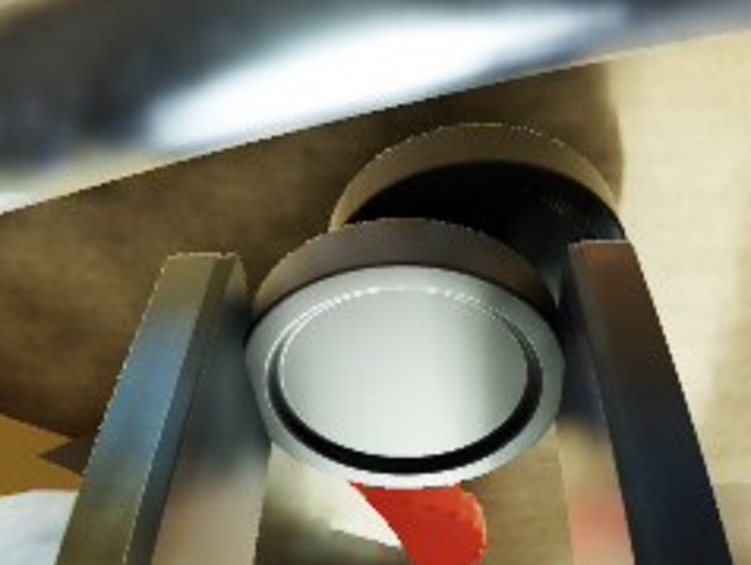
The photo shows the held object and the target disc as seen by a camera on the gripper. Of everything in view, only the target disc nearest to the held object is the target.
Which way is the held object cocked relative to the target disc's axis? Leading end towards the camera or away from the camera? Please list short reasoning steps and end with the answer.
If it were straight, the held object would be seen about 48° from end-on
It's seen about 44° from end-on
Its rear end leans 48 - 44 = 4° towards the camera, so its leading end points away from the camera
Final answer: Away

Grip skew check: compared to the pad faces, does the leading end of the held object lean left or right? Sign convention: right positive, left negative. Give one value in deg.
0

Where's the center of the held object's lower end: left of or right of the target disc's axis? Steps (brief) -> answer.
Leading end at (404, 345), target disc at (479, 289)
Gap along the axis ≈ 4.4 mm
Pushed straight on, it lands at (404, 314)
Its miss has a component of 77.0 px left
Scale that way ≈ 9.59 px/mm
Offset = 77.0 / 9.59 = 8.0 mm
Final answer: Left

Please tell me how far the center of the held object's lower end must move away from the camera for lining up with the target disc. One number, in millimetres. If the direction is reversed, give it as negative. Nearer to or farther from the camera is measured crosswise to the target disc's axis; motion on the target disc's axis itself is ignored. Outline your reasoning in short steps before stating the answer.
Leading end at (404, 345), target disc at (479, 289)
Gap along the axis ≈ 4.4 mm
Pushed straight on, it lands at (404, 314)
Its miss has a component of 21.0 px away from the camera
Scale that way ≈ 6.77 px/mm
Offset = 21.0 / 6.77 = 3.1 mm
Final answer: -3.1

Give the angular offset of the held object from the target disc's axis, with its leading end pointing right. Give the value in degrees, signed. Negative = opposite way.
0
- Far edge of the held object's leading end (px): (413, 442)
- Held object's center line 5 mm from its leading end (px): (403, 381)
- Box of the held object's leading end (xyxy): [249, 216, 559, 442]
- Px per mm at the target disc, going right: 9.7
